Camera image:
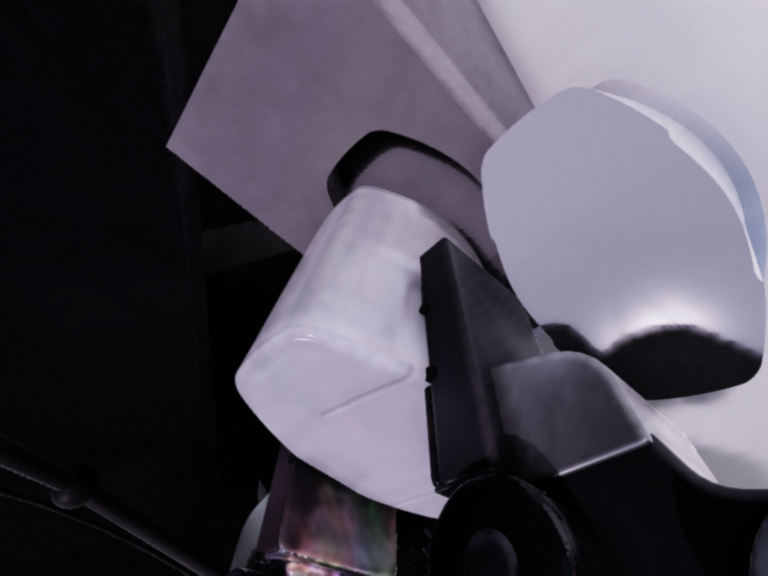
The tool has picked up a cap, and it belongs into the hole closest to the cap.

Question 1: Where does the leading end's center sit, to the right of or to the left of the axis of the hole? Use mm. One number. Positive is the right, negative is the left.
-1

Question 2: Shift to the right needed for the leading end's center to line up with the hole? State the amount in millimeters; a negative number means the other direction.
1

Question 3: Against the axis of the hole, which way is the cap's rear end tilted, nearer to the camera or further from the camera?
nearer

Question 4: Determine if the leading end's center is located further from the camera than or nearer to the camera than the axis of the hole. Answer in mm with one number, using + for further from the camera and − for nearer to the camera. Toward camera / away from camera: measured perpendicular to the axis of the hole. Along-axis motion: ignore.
5

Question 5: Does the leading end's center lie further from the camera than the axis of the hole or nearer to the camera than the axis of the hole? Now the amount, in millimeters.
further, 5 mm

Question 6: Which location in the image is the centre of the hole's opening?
(420, 227)

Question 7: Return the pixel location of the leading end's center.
(410, 271)

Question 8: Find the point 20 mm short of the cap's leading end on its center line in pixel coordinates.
(402, 326)

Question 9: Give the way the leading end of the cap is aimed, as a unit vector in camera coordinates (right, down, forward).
[0.14, -0.58, 0.80]

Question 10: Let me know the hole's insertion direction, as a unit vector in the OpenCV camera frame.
[0.16, -0.63, 0.76]

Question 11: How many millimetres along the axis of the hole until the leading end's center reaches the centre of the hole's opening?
13 mm

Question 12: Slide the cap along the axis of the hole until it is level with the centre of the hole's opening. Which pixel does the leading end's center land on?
(415, 241)

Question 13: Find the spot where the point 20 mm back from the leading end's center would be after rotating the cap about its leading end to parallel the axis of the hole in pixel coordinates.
(400, 330)

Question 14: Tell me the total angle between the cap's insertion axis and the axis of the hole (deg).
4°
